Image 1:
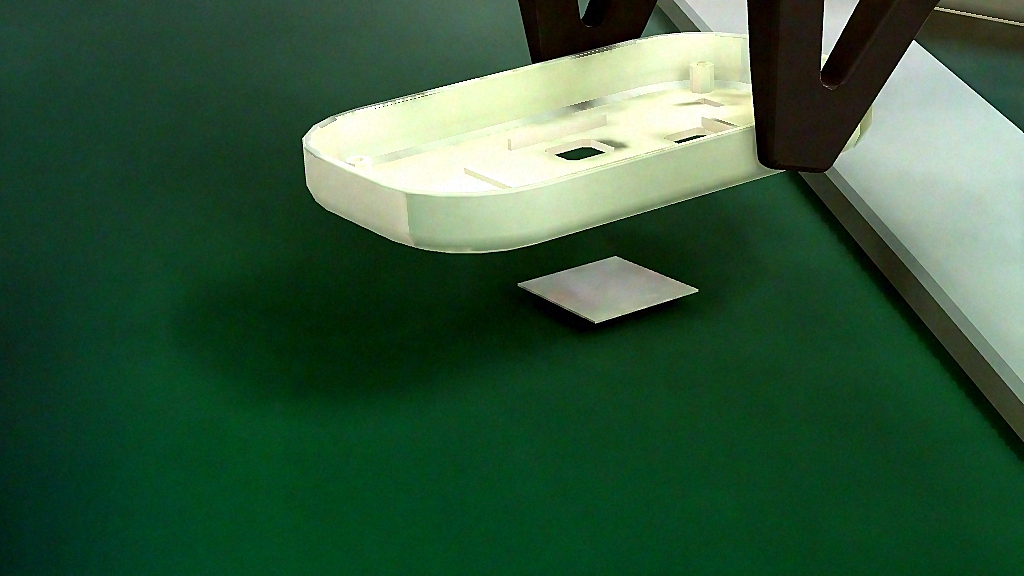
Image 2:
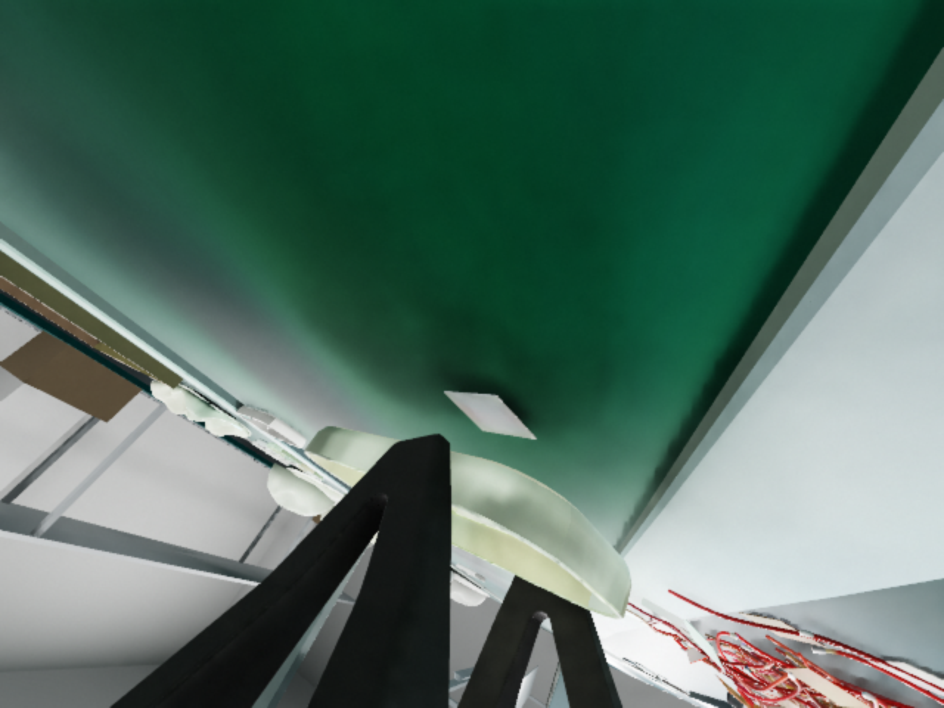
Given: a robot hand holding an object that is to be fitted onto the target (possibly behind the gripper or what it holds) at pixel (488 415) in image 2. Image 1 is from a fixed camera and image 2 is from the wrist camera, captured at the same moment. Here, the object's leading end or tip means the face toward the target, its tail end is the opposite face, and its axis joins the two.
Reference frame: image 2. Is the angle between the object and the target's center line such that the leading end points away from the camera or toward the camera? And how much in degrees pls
away, 1°

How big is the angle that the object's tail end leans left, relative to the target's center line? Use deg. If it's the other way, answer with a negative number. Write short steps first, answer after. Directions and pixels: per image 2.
Leading end at (450, 484)
10 mm back along its center line: (432, 518)
If it were straight, that would be at (433, 518)
The difference has a component of 0.4 px left
At about 3.65 px/mm, that's 0.4 / 3.65 = 0.1 mm
Its tail end leans asin(0.1 / 10) = 1° that way, so its leading end points right
So: 1

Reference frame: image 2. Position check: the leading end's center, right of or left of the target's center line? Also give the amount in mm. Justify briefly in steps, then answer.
Leading end at (450, 484), target at (488, 415)
Gap along the axis ≈ 23.3 mm
Pushed straight on, it lands at (484, 416)
Its miss has a component of 3.2 px left
Scale that way ≈ 3.2 px/mm
Offset = 3.2 / 3.2 = 1.0 mm
So: left, 1.0 mm

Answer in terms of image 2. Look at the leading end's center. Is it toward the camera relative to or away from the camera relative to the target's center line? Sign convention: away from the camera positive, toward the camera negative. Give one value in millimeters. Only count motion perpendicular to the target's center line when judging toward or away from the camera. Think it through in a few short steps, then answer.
Image 2: leading end at (450, 484), target at (488, 415)
Image 1: leading end at (595, 166), target at (606, 286)
Let g be the gap along the axis, d the offset away from image 2's camera, and s the offset to the right in image 2
s ≈ -1.0 mm
In image 2 it looks 22.7 mm out along the axis: 0.93 g + 0.37 d = 22.7
In image 1 it looks 20.6 mm out along the axis: 0.93 g - 0.37 d - 0.06 s = 20.6
Solving: g = 23.2 mm, d = 2.9 mm
So: 2.9
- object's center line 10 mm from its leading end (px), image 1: (592, 110)
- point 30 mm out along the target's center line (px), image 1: (602, 124)
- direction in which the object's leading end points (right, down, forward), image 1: [0.05, 0.93, 0.36]
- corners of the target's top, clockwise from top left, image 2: (443, 391), (496, 394), (536, 439), (482, 431)
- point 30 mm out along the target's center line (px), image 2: (442, 507)
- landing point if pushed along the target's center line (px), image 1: (598, 292)
